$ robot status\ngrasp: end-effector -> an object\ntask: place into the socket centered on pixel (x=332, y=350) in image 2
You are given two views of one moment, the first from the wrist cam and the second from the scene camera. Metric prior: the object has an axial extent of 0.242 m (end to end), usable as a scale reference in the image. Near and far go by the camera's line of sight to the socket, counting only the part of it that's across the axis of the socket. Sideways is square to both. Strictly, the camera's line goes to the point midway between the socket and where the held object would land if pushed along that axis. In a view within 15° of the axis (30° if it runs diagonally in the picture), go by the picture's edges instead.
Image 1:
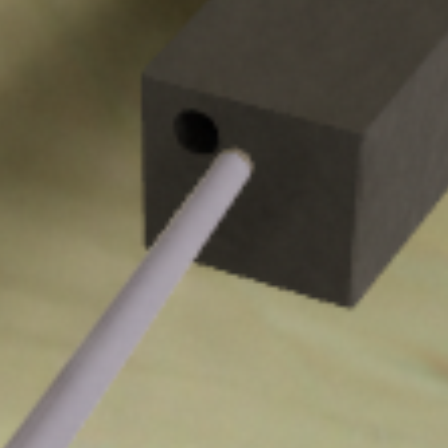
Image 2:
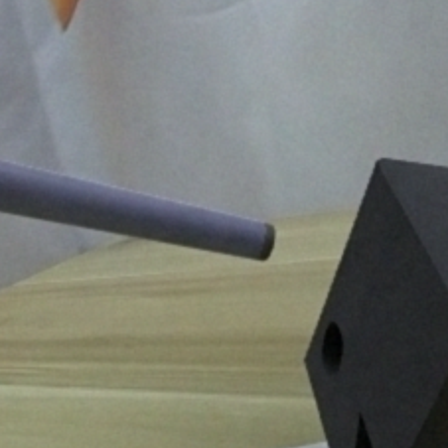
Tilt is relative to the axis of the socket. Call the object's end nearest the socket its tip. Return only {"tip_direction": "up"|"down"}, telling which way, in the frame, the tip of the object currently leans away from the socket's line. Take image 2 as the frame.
{"tip_direction": "down"}
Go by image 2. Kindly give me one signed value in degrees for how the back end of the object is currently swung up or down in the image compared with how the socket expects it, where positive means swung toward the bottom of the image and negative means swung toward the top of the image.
-6°
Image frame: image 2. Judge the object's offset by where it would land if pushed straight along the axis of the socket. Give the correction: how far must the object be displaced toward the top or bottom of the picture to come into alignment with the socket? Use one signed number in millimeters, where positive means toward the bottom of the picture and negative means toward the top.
+10.8 mm
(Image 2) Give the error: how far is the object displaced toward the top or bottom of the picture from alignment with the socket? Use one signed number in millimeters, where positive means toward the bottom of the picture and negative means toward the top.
-10.8 mm
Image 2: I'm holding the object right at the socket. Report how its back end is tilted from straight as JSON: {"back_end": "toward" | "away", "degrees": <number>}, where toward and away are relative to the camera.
{"back_end": "toward", "degrees": 2}
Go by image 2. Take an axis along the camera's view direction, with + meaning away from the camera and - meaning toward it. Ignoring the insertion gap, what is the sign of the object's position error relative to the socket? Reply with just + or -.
-
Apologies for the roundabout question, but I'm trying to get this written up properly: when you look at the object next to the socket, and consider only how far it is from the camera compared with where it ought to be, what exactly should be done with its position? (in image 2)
Move it farther from the camera
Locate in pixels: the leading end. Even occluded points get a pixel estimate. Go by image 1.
[236, 162]
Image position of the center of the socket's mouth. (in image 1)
[196, 132]
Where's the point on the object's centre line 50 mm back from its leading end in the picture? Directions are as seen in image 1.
[45, 434]
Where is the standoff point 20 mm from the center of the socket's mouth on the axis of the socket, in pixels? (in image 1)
[109, 231]
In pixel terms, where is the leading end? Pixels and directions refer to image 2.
[269, 243]
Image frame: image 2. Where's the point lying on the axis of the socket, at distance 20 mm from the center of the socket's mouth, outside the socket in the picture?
[146, 340]
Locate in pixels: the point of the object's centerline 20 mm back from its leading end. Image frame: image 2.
[72, 201]
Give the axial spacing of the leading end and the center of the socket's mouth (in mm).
8.8 mm
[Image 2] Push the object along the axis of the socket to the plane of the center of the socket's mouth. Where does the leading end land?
[348, 250]
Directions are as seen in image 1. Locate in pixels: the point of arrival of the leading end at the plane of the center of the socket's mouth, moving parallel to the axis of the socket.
[274, 118]
